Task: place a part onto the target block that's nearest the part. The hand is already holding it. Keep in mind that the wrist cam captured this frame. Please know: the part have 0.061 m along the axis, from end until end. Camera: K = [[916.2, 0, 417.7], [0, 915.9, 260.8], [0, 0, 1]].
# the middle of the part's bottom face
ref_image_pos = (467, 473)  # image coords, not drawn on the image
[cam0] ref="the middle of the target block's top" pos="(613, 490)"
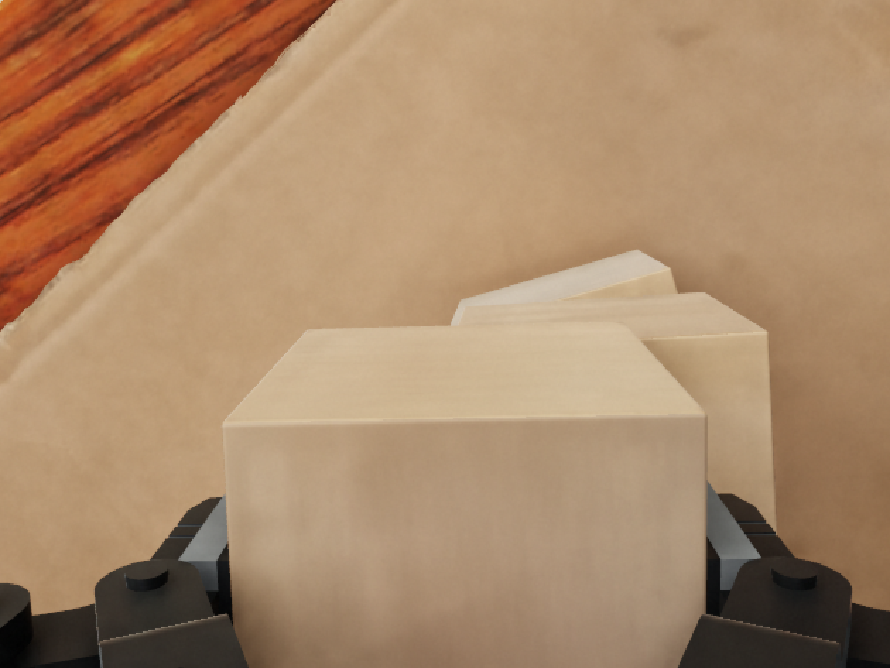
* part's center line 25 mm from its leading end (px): (467, 526)
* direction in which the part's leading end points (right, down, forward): [0.05, -0.12, 0.99]
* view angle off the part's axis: 19.8°
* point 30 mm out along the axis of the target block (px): (632, 554)
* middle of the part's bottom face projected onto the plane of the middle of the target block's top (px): (468, 467)
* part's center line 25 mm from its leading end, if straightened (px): (459, 522)
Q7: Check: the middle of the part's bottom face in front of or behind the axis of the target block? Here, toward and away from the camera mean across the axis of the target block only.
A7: in front
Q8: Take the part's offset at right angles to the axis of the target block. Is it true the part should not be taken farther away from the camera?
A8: No
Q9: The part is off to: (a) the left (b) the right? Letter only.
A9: a
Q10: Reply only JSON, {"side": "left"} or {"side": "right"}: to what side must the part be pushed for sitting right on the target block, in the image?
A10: {"side": "right"}
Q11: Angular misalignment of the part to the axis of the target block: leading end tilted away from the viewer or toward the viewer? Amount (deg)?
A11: 1.7° toward
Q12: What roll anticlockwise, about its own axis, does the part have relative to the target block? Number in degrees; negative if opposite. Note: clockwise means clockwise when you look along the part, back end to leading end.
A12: -2.4
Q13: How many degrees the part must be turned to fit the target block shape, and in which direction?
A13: 2.4° counterclockwise
